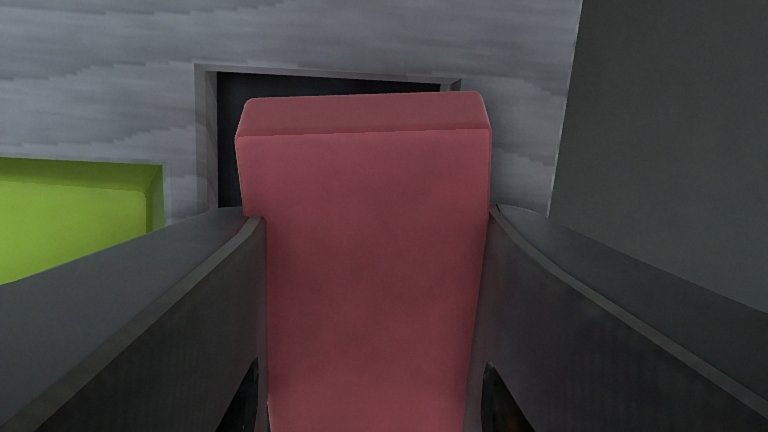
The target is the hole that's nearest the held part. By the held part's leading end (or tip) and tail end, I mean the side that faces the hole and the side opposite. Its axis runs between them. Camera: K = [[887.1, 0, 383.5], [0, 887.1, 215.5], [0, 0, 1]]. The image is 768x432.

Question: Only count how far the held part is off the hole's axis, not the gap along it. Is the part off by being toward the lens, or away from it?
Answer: Toward the lens, 2.0 mm.

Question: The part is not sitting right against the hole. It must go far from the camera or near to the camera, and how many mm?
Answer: Far from the camera, by 2.0 mm.

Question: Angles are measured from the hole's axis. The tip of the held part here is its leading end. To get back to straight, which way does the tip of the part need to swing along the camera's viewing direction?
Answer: Away from the camera

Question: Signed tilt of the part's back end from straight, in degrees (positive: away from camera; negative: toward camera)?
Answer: +6°

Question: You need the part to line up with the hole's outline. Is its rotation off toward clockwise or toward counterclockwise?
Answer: It's off toward counterclockwise.

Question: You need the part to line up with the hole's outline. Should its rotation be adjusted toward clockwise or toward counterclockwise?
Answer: It should be adjusted toward clockwise.

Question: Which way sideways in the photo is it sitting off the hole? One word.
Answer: right
